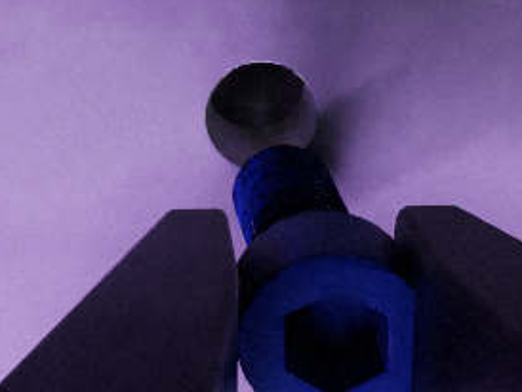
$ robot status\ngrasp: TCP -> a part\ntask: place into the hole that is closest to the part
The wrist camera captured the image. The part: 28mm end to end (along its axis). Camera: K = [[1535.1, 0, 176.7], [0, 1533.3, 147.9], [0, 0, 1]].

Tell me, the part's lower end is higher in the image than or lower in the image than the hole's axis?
Lower
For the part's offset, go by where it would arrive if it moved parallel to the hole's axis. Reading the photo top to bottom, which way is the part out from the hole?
Toward the bottom
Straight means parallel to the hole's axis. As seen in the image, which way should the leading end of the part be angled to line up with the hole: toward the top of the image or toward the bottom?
bottom
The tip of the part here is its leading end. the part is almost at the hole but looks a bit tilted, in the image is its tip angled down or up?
its tip is angled up.
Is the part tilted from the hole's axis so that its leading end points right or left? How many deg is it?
Left, 1.7 degrees
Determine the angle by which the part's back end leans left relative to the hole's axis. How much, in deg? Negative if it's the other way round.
-1.7
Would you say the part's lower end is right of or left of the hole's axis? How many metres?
Right, 0.0018 m
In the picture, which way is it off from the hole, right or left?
right
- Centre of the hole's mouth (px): (261, 116)
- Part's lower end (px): (282, 189)
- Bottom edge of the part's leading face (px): (281, 236)
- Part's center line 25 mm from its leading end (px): (313, 323)
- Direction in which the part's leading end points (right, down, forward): [-0.02, -0.33, 0.94]
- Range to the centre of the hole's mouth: 12.6 cm
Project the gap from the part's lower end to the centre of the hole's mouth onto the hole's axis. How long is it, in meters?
Unclear when looking along the axis: probably 0.0000 to 0.0090 m. A side view would settle it.
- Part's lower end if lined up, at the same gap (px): (261, 119)
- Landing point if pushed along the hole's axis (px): (281, 185)
